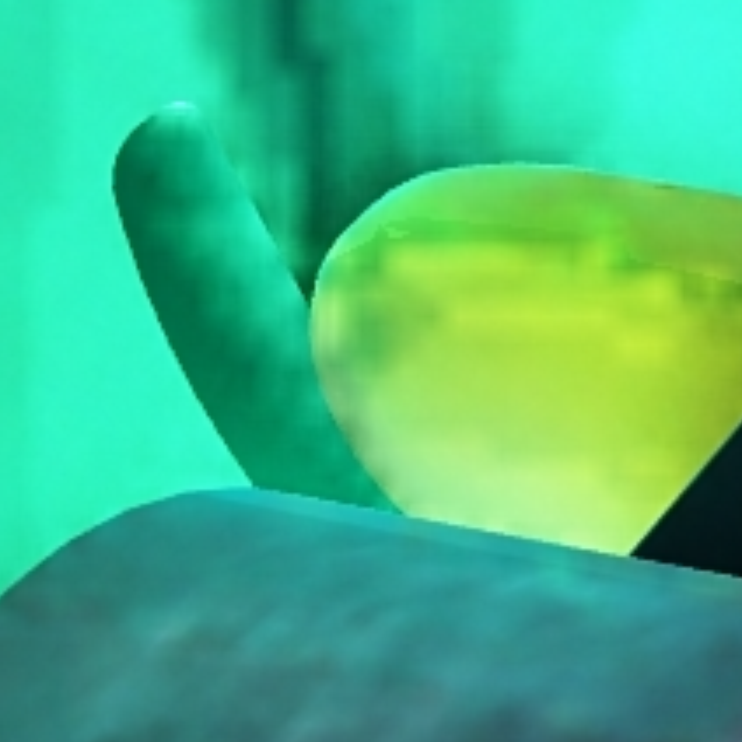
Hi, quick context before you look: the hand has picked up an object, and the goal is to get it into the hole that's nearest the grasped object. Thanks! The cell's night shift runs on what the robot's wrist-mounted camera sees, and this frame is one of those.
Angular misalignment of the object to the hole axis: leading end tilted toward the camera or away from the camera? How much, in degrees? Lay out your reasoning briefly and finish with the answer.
If it were straight, the object would be seen about 39° from end-on
It's seen about 37° from end-on
Its rear end leans 39 - 37 = 2° toward the camera, so its leading end points away from the camera
Final answer: away, 2°
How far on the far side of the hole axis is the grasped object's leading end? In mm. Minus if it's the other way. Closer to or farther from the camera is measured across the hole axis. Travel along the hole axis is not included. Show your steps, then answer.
Leading end at (374, 399), hole at (267, 375)
Gap along the axis ≈ 1.0 mm
Pushed straight in, it lands at (359, 397)
Its miss has a component of 95.0 px away from the camera
Scale that way ≈ 19.81 px/mm
Offset = 95.0 / 19.81 = 4.8 mm
Final answer: 4.8
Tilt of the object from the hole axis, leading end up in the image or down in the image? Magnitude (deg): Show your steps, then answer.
Leading end at (374, 399)
10 mm back along its center line: (533, 424)
If it were straight, that would be at (541, 430)
The difference has a component of 4.5 px up in the image
At about 26.82 px/mm, that's 4.5 / 26.82 = 0.2 mm
Its rear end leans asin(0.2 / 10) = 1° that way, so its leading end points down in the image
Final answer: down, 1°
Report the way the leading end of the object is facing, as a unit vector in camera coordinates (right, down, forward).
[-0.62, -0.07, 0.78]
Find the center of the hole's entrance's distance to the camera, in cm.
10.2 cm
